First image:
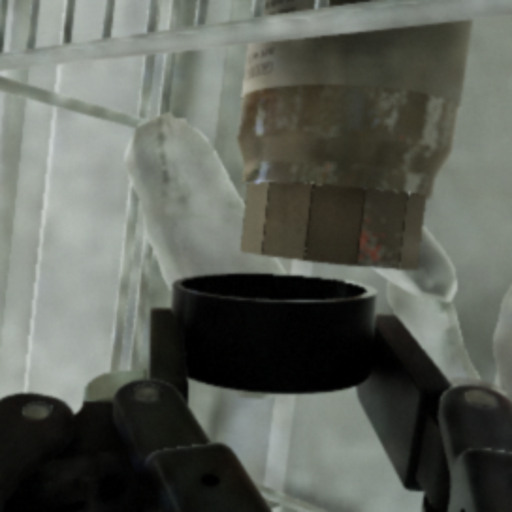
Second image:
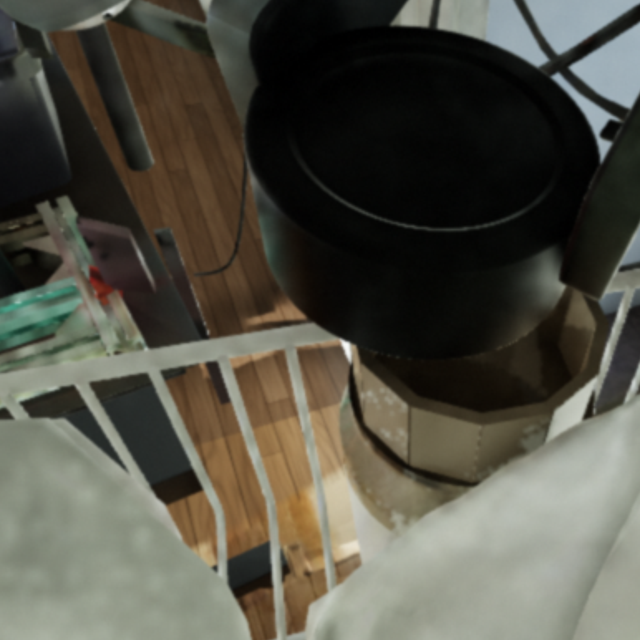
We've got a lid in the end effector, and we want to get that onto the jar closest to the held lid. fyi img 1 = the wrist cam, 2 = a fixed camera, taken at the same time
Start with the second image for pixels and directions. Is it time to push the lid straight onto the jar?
No. Swing the lid's tail end 4° left and 4° farther from the camera, pivoting on its leading end. Move the lid 9.5 mm right and 8.5 mm closer to the camera. Then push it straight on.
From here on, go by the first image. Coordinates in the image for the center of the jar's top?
(325,260)
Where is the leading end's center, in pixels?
(271,285)
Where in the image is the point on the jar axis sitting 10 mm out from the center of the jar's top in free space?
(320,303)
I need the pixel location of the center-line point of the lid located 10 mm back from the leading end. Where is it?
(270,329)
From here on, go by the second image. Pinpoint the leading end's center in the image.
(422,237)
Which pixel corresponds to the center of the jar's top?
(481,316)
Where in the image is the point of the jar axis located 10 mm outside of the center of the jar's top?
(487,266)
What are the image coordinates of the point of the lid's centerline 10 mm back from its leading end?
(427,184)
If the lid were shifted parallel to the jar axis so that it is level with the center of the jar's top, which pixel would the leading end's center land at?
(421,270)
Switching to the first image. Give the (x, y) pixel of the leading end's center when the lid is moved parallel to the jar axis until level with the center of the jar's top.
(275,256)
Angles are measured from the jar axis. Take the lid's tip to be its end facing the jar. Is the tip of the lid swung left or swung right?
It's swung left.
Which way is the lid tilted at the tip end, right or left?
Left
